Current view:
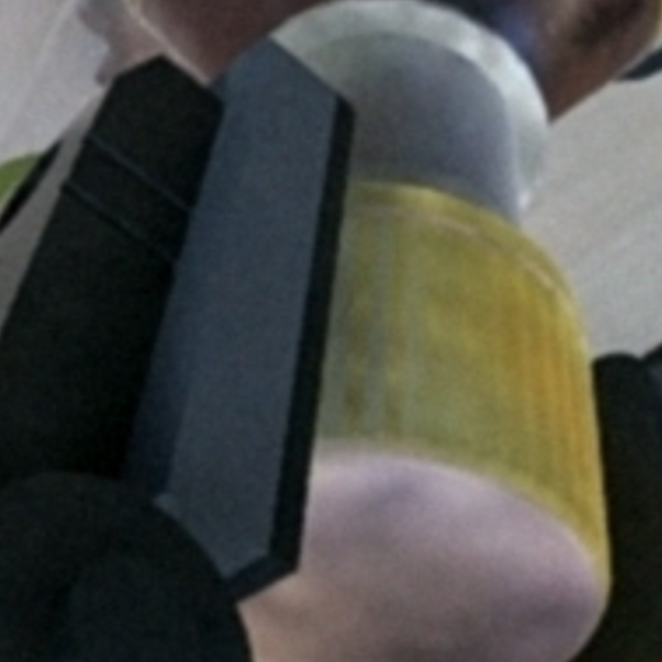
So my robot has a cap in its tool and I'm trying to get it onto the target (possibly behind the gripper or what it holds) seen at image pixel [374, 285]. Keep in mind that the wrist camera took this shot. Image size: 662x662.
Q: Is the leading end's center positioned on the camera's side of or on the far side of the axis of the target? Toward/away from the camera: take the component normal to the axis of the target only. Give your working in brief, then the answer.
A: Leading end at (367, 356), target at (374, 285)
Gap along the axis ≈ 12.4 mm
Pushed straight on, it lands at (377, 249)
Its miss has a component of 36.2 px towards the camera
Scale that way ≈ 9.12 px/mm
Offset = 36.2 / 9.12 = 4.0 mm
Answer: camera's side
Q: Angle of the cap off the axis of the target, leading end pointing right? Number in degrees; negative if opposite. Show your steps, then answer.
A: Leading end at (367, 356)
20 mm back along its center line: (352, 585)
If it were straight, that would be at (347, 585)
The difference has a component of 5.0 px right
At about 16.16 px/mm, that's 5.0 / 16.16 = 0.3 mm
Its back end leans asin(0.3 / 20) = 1° that way, so its leading end points left
Answer: -1
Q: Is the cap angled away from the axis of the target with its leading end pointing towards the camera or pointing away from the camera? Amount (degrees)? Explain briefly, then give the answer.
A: If it were straight, the cap would be seen about 45° from end-on
It's seen about 45° from end-on
Its back end leans 45 - 45 = 0°
Answer: 0°
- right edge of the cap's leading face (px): (581, 373)
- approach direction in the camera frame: [0.06, -0.72, 0.69]
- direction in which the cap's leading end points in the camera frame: [0.04, -0.72, 0.70]
